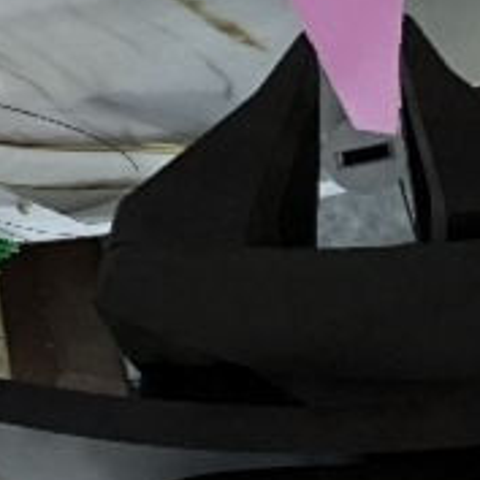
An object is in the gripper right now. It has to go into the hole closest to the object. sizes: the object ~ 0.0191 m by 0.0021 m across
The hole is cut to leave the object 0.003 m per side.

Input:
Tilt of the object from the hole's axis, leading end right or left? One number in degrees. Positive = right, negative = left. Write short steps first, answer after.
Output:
Leading end at [375, 129]
50 mm back along its center line: [372, 118]
If it were straight, that would be at [376, 128]
The difference has a component of 3.9 px left
At about 2.59 px/mm, that's 3.9 / 2.59 = 1.5 mm
Its tail end leans asin(1.5 / 50) = 2° that way, so its leading end points right
So: 2
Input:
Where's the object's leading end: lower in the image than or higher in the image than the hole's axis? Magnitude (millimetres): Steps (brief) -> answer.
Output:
Leading end at [375, 129], hole at [365, 155]
Gap along the axis ≈ 32.0 mm
Pushed straight in, it lands at [375, 130]
Its miss has a component of 25.6 px up in the image
Scale that way ≈ 1.98 px/mm
Offset = 25.6 / 1.98 = 12.9 mm
So: higher, 12.9 mm
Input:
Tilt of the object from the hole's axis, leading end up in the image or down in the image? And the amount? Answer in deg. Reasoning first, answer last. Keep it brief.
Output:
Leading end at [375, 129]
50 mm back along its center line: [372, 118]
If it were straight, that would be at [376, 128]
The difference has a component of 9.9 px up in the image
At about 2.52 px/mm, that's 9.9 / 2.52 = 3.9 mm
Its tail end leans asin(3.9 / 50) = 4° that way, so its leading end points down in the image
So: down, 4°
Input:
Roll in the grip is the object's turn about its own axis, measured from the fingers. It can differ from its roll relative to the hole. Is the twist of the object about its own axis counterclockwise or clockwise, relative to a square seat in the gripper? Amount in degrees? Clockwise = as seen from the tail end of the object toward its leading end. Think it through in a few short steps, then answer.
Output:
Across its leading end, its midline runs from [354, 126] to [396, 132]
Square in the fingers, that would run from [354, 130] to [397, 128]
So it's rolled about 12° clockwise
So: clockwise, 12°
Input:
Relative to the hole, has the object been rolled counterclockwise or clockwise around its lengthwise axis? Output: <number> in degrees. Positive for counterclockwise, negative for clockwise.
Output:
-21
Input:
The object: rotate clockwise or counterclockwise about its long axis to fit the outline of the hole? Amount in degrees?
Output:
counterclockwise, 21°
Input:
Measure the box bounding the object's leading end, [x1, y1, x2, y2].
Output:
[354, 124, 397, 134]
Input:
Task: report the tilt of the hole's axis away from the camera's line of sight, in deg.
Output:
1°
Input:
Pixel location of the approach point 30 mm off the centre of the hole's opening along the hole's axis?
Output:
[364, 157]
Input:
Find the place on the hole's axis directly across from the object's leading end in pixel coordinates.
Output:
[364, 157]
